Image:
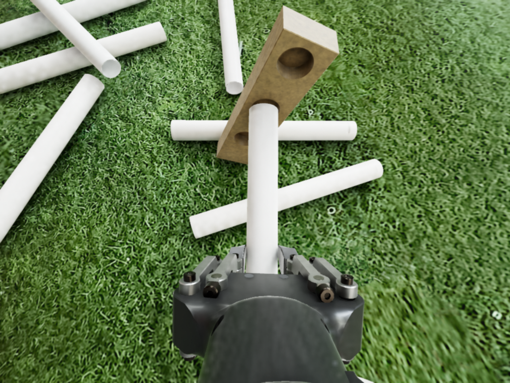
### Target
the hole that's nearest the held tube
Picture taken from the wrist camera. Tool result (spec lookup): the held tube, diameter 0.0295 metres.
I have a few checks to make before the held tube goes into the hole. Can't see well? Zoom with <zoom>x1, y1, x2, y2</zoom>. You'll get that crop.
<zoom>180, 50, 320, 190</zoom>
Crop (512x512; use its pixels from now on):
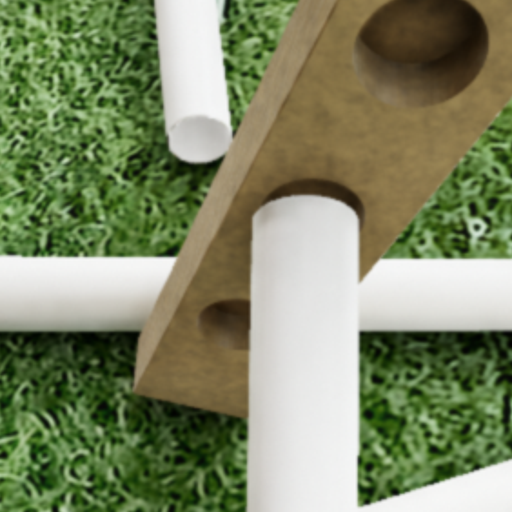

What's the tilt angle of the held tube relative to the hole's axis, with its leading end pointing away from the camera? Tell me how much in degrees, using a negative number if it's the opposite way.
-14

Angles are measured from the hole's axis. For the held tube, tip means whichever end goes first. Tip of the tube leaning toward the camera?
Yes

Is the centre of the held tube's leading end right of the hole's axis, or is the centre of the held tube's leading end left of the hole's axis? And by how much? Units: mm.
1.9 mm left

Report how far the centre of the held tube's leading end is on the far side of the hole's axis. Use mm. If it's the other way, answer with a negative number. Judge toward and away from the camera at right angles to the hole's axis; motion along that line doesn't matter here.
-3.4

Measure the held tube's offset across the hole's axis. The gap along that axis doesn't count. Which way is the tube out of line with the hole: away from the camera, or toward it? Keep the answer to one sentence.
It is out of line toward the camera.

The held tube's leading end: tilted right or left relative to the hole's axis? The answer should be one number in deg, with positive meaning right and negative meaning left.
-1

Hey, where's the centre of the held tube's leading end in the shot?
[305, 221]

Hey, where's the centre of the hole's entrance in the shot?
[312, 217]

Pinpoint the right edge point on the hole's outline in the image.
[365, 218]

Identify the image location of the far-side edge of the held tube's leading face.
[304, 245]

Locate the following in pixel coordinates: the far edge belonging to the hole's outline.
[311, 252]

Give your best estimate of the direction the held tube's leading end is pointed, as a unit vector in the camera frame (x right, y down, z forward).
[0.02, -0.99, 0.14]

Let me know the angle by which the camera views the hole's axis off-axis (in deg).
49

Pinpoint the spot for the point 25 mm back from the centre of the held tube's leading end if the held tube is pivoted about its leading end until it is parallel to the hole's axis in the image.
[303, 296]

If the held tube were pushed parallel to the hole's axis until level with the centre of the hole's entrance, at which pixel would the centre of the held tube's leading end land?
[305, 209]

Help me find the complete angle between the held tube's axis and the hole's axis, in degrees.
14
